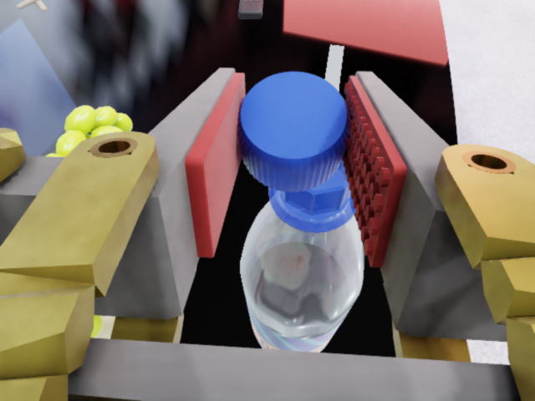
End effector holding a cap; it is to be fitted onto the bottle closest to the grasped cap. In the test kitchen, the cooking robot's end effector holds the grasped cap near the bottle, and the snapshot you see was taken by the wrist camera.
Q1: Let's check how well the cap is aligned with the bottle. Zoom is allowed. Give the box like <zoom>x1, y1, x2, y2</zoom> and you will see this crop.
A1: <zoom>180, 0, 400, 220</zoom>
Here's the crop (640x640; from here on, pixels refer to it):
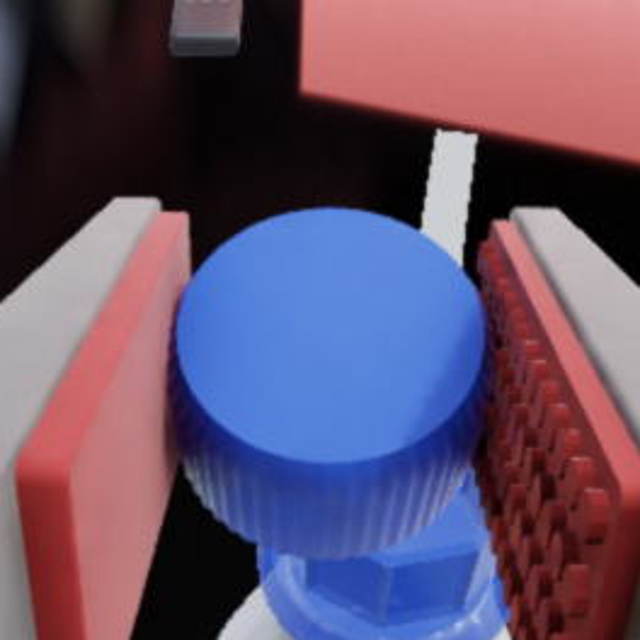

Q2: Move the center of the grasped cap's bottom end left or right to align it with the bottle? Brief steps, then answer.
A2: Leading end at (325, 425), bottle at (403, 471)
Gap along the axis ≈ 6.8 mm
Pushed straight on, it lands at (322, 467)
Its miss has a component of 80.8 px left
Scale that way ≈ 9.31 px/mm
Offset = 80.8 / 9.31 = 8.7 mm
So: Right

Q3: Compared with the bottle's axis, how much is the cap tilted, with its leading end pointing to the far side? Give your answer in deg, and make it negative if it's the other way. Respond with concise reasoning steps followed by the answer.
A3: If it were straight, the cap would be seen about 41° from end-on
It's seen about 32° from end-on
Its rear end leans 41 - 32 = 9° to the near side, so its leading end points to the far side
So: 9
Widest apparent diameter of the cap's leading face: 296 px
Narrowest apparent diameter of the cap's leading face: 255 px
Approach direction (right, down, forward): [0.02, 0.53, 0.85]
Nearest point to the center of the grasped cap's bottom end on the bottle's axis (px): (410, 429)
